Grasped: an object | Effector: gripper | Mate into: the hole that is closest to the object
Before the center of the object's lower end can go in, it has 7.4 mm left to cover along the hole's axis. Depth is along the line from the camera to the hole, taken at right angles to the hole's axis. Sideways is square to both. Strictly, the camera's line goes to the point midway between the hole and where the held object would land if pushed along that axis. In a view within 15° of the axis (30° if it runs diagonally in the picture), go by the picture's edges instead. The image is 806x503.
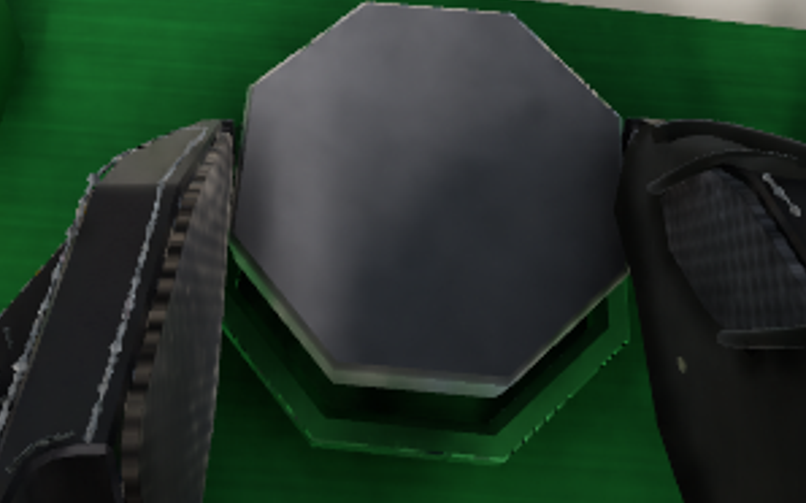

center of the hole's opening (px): x=418, y=231
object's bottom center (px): x=422, y=205
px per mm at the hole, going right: 7.7
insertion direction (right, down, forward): [-0.06, 0.51, 0.86]
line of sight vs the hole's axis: 22 degrees
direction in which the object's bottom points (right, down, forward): [-0.01, 0.43, 0.90]
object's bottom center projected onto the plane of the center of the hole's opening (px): x=414, y=226

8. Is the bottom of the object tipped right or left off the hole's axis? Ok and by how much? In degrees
right, 1 degree

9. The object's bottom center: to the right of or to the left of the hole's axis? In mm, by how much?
left, 0.7 mm

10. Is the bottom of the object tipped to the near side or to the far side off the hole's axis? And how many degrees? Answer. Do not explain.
far side, 5 degrees

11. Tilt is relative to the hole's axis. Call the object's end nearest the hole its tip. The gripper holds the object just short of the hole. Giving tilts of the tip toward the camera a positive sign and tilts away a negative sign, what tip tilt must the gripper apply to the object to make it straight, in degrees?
+5°
